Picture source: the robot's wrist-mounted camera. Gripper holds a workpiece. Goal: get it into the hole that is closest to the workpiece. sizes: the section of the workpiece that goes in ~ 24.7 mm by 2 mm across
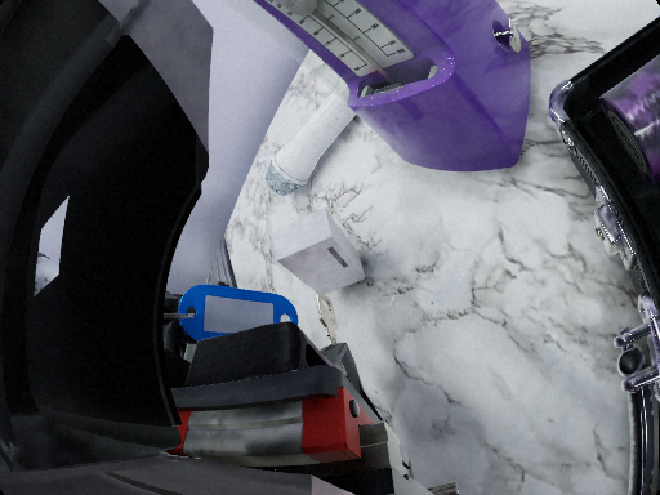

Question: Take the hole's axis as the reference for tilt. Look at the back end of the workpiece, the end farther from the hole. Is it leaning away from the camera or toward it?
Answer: Away
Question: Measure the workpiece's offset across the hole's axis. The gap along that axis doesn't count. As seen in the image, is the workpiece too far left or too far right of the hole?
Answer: Too far left
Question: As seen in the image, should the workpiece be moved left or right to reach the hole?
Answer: Right
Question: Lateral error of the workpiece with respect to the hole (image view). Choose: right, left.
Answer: Left
